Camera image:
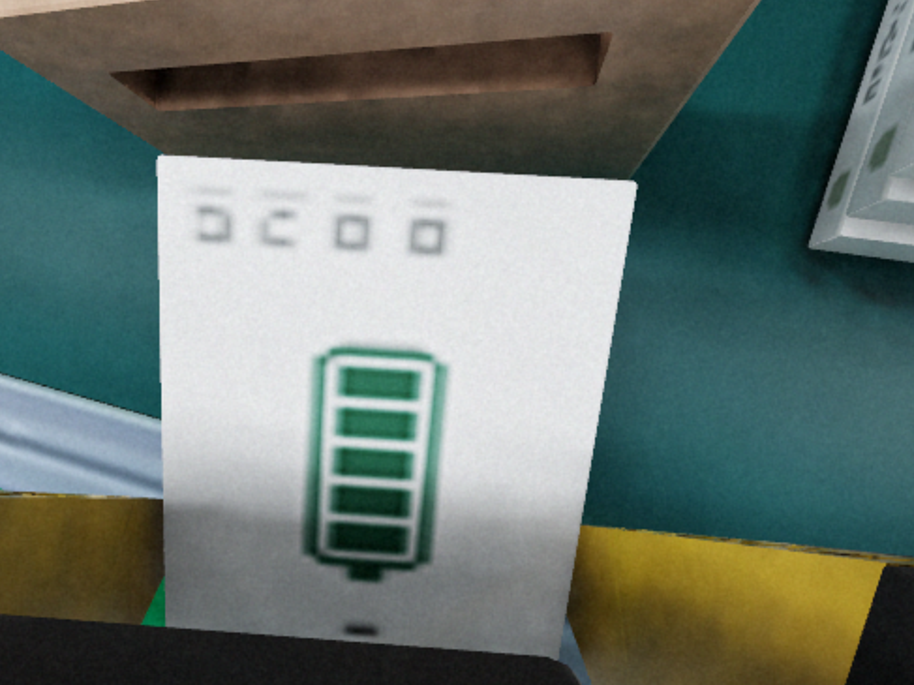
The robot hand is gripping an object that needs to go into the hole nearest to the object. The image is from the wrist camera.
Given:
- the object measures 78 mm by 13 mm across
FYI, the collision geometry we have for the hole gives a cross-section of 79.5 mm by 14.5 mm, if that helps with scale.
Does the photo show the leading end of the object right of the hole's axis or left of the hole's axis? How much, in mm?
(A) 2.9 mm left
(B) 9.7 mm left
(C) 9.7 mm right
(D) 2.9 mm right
C
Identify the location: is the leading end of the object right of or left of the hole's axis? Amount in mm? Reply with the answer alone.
9.7 mm right
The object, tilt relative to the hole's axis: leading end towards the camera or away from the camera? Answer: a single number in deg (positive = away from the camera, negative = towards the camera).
-5
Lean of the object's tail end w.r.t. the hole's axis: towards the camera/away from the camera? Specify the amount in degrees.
5° away
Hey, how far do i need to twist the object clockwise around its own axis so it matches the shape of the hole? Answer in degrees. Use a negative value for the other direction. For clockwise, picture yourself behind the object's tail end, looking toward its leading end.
-13
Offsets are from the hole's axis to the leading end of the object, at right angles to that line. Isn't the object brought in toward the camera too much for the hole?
No
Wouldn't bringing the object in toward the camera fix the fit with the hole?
Yes
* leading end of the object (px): (393, 176)
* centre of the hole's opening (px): (342, 79)
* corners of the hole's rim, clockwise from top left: (106, 72), (614, 31), (594, 86), (158, 111)
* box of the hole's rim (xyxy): [106, 31, 614, 111]
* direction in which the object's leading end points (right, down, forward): [0.06, -0.97, -0.22]
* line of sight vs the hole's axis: 65°
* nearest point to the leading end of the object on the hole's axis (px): (336, 167)
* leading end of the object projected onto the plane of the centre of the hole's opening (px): (399, 90)
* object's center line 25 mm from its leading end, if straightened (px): (382, 322)
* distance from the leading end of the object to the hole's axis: 10.0 mm
